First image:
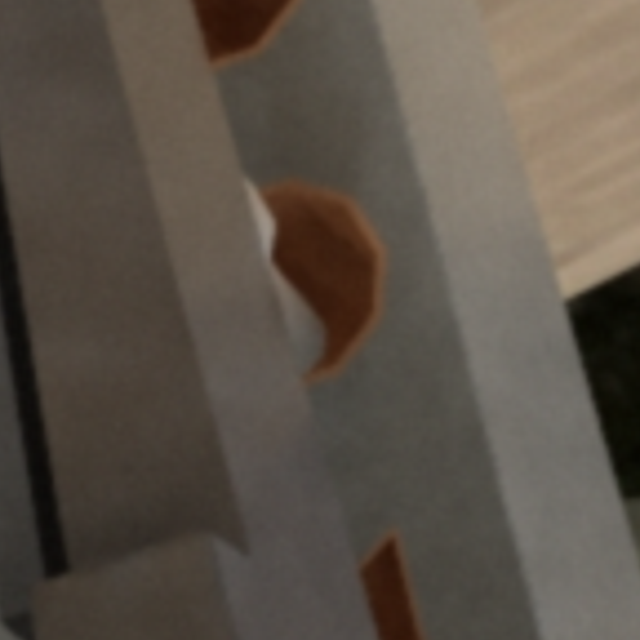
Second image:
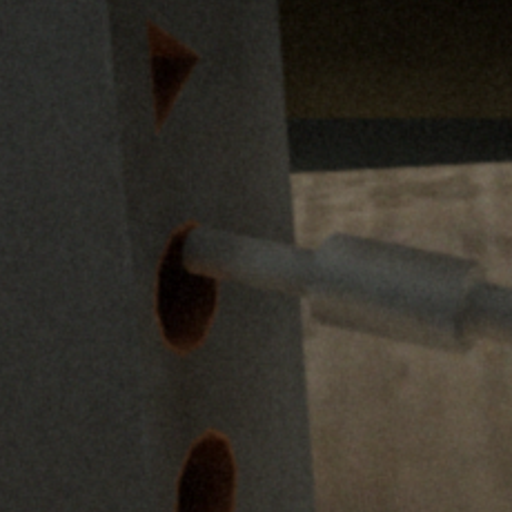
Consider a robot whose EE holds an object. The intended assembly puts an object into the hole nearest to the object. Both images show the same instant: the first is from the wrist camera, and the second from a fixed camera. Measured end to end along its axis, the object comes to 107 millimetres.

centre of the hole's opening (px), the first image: (283, 285)
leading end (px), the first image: (291, 342)
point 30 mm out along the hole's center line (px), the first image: (96, 133)
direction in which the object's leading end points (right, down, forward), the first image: [0.34, 0.48, 0.81]
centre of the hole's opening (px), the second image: (188, 288)
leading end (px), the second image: (193, 249)
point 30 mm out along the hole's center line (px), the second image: (463, 312)
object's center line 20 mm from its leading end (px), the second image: (372, 287)
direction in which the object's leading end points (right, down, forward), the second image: [-0.88, -0.15, 0.46]
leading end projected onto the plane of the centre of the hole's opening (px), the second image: (184, 248)
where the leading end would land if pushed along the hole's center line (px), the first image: (296, 347)

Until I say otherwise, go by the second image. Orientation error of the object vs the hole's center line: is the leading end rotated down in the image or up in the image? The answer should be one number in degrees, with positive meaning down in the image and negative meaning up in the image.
-6.9

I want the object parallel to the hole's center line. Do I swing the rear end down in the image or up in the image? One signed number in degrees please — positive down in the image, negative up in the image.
-6.9

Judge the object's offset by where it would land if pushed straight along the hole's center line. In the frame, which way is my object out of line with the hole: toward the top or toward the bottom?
top

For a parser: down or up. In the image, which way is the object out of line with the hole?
up

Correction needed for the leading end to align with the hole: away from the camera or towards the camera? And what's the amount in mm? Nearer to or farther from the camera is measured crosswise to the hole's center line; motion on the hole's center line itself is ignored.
1.4 mm away

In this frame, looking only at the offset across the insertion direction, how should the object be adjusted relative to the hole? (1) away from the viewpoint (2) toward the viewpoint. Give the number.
1

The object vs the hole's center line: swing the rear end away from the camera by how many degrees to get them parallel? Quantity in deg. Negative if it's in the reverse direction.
-1.3
